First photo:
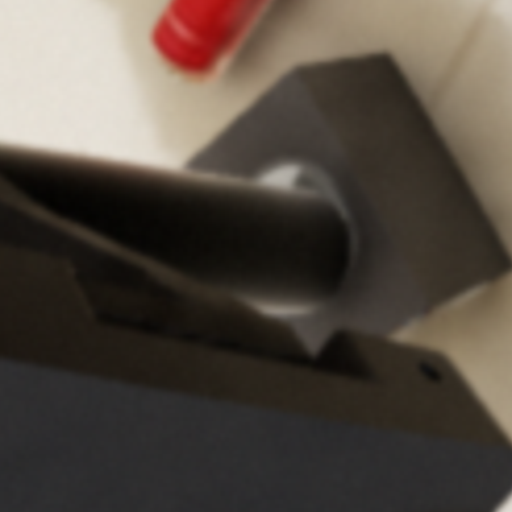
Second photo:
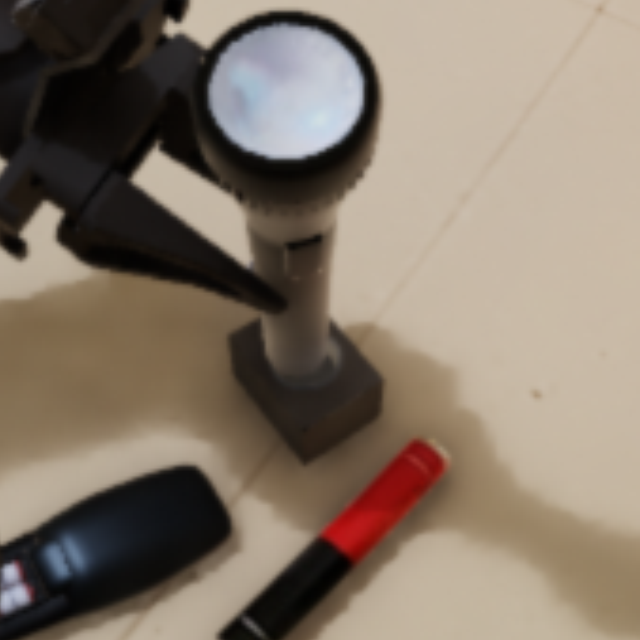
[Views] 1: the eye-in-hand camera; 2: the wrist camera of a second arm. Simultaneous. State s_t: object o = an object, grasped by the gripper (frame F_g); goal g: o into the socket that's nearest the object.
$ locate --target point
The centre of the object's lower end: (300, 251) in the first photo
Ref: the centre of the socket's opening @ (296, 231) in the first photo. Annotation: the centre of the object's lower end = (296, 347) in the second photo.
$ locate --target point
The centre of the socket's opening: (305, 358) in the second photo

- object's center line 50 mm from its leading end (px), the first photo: (144, 237)
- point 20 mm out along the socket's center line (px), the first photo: (239, 249)
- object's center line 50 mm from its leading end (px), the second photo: (295, 317)
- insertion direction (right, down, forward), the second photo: [0.01, 0.68, 0.74]
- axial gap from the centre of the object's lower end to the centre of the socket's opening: 4 mm
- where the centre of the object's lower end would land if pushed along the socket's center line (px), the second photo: (296, 351)
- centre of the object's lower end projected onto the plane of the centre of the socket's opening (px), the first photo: (311, 248)
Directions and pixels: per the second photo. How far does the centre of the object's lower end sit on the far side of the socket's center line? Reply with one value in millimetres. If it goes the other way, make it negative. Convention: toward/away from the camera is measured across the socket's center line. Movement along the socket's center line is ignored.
4
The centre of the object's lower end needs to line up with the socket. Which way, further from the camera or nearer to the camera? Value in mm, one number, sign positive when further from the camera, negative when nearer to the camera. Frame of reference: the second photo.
-4
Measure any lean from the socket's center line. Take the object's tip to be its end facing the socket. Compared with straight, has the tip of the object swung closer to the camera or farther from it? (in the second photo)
farther
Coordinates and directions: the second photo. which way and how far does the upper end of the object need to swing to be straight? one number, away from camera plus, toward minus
+15°
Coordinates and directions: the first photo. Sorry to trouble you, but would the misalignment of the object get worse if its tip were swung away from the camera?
Yes
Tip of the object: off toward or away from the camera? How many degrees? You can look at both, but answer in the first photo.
Away, 6°
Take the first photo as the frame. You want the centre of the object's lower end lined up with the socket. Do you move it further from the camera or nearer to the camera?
further
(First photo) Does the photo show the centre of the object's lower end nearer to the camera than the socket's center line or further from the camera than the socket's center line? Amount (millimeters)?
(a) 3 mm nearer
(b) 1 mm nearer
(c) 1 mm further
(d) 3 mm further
a
